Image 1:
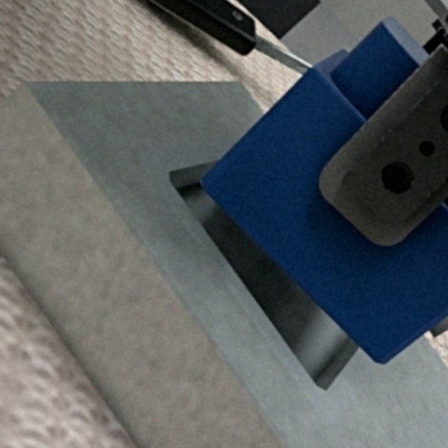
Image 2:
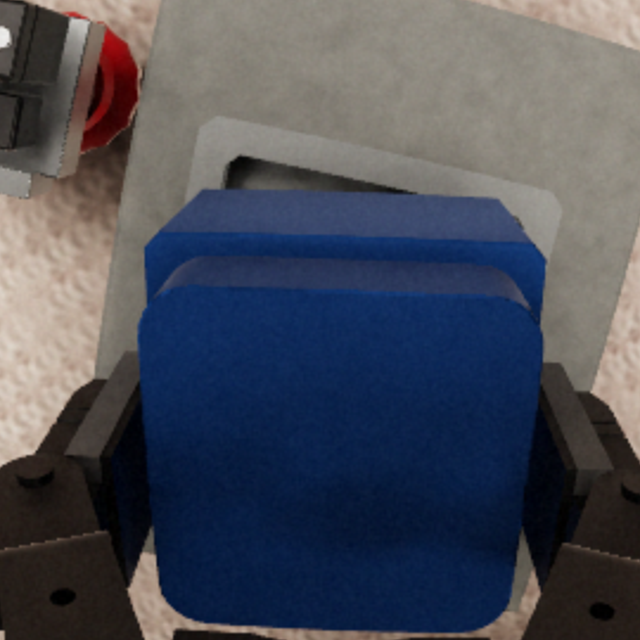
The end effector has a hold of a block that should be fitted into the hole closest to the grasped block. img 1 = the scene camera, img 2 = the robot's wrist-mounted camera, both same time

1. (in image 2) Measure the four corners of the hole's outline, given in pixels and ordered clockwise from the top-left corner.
[227, 152], [528, 219], [451, 501], [173, 450]

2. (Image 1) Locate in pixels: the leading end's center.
[311, 239]

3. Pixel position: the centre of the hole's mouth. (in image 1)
[290, 253]

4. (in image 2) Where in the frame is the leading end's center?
[345, 346]

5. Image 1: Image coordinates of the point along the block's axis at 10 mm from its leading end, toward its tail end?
[337, 215]

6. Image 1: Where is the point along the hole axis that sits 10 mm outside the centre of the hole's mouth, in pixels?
[317, 233]

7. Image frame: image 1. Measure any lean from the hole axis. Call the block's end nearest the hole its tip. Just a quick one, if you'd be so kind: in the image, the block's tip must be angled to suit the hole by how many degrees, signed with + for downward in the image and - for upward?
-5.2°

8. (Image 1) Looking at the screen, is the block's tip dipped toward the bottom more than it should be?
Yes

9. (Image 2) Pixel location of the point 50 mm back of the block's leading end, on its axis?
[336, 471]

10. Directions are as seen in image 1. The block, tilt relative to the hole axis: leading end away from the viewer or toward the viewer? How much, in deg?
Toward, 3.2°

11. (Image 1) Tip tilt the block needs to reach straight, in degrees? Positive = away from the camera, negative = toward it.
+3.2°

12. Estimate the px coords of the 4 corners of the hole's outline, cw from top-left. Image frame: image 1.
[163, 172], [265, 149], [384, 314], [323, 395]

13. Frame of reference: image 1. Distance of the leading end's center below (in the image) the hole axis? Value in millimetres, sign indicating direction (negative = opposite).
0.2

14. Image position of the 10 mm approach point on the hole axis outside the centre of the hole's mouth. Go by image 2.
[348, 351]

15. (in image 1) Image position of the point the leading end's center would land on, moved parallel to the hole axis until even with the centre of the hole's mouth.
[291, 253]

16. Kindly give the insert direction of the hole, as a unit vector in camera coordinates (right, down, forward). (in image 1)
[-0.74, 0.54, 0.40]

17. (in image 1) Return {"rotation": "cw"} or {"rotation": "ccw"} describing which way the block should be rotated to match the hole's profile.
{"rotation": "cw"}

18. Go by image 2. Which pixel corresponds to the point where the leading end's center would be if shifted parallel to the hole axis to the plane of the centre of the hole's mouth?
[344, 336]

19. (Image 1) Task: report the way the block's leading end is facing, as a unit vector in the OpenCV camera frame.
[-0.70, 0.62, 0.35]

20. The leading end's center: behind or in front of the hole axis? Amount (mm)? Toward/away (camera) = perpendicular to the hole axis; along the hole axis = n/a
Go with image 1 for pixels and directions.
Behind, 0.5 mm

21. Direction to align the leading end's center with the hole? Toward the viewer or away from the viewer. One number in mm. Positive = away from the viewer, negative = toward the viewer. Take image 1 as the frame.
-0.5

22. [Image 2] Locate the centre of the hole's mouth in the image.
[346, 337]

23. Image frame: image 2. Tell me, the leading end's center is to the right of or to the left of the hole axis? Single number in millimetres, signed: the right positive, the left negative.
-0.4

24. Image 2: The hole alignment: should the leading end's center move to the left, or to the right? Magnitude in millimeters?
Right, 0.4 mm

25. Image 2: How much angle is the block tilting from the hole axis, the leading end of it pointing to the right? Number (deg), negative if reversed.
4.8

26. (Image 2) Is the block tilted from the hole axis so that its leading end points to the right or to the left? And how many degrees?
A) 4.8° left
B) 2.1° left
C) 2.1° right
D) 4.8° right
D
